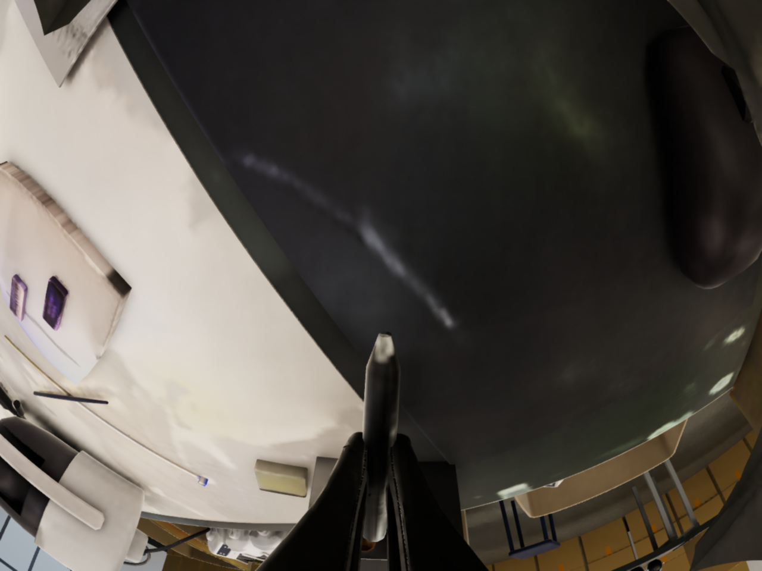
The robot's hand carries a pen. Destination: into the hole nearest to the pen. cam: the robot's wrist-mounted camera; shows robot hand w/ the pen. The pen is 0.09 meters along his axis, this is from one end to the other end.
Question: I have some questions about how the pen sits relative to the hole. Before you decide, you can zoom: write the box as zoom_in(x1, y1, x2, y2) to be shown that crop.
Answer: zoom_in(300, 441, 430, 571)
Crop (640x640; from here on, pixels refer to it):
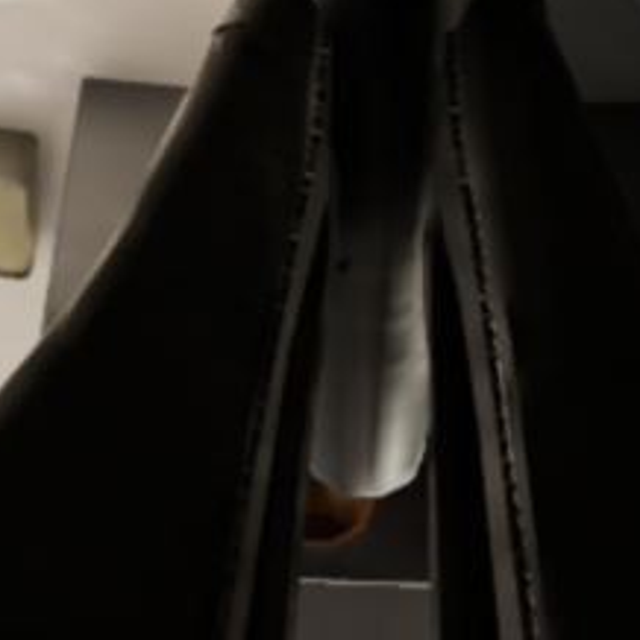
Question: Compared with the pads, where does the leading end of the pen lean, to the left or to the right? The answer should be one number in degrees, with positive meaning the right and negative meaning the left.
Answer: 0
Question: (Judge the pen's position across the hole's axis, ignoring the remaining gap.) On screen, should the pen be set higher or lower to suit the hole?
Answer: higher
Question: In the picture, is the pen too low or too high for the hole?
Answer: It's too low in the picture.
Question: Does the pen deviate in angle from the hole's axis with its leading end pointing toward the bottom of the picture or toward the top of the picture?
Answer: Down
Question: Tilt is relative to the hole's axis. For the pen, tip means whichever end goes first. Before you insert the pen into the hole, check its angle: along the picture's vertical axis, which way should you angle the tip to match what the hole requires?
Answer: Up
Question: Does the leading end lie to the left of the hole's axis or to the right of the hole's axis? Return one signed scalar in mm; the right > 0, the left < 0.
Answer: 3.8
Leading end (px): x=363, y=448
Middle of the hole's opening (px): x=314, y=494
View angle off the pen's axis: 28°
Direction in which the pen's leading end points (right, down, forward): [-0.04, 0.94, 0.34]
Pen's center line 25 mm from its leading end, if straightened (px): x=374, y=349
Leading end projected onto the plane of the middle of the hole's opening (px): x=352, y=543
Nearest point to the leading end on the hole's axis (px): x=317, y=389
